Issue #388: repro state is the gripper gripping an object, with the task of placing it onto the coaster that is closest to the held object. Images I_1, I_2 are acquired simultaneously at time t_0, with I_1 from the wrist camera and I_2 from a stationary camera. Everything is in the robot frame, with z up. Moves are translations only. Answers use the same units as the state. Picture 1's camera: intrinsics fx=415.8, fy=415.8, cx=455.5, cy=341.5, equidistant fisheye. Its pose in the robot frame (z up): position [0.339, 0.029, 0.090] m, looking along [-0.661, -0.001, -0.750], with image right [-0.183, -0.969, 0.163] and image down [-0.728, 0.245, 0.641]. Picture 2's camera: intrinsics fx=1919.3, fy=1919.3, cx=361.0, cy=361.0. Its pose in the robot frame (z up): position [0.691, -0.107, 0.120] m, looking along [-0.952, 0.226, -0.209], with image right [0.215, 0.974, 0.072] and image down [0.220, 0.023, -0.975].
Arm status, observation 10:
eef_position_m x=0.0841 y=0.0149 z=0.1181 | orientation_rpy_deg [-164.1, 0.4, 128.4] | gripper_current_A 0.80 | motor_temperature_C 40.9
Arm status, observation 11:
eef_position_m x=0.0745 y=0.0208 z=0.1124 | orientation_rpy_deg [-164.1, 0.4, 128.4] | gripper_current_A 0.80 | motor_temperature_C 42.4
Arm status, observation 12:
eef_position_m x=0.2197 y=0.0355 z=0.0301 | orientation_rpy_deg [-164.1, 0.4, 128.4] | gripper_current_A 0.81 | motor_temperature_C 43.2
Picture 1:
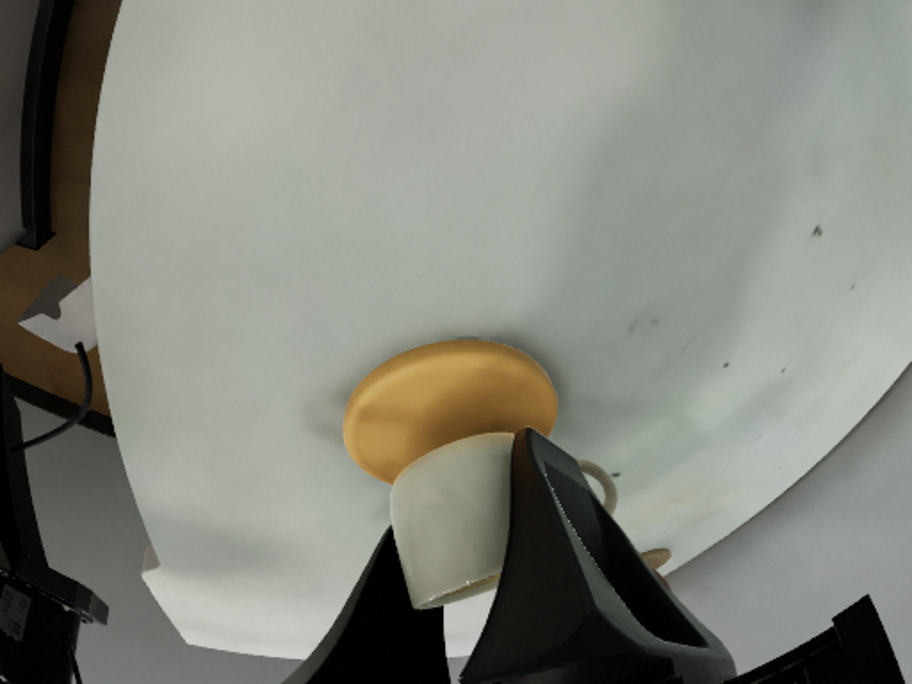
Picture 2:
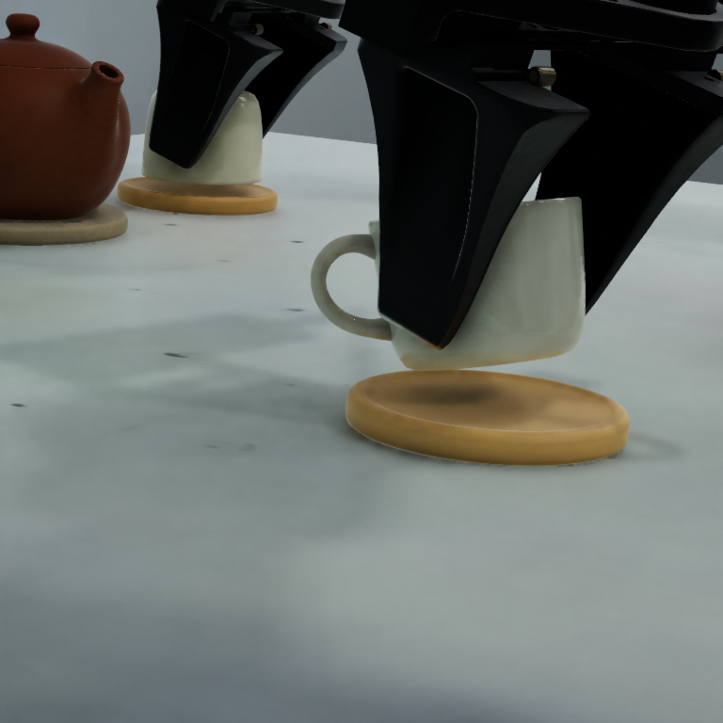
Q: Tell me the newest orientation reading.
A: [-164.1, 0.4, 128.4]

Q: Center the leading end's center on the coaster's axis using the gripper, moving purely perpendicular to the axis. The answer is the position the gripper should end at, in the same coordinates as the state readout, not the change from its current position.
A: x=0.2230 y=0.0349 z=0.0301
